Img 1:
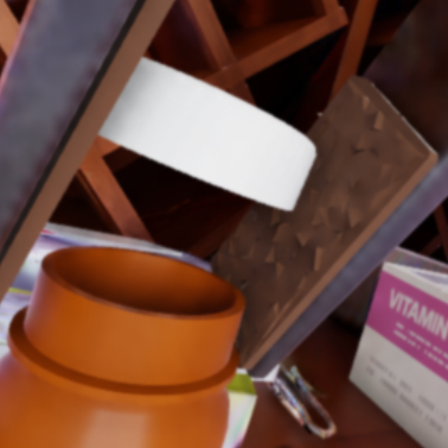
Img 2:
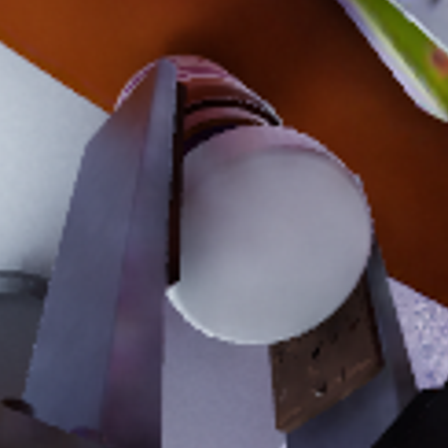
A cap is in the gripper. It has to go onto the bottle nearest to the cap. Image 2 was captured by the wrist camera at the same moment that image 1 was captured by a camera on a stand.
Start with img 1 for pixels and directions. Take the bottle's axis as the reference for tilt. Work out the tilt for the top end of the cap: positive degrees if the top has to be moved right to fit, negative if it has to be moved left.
-7°
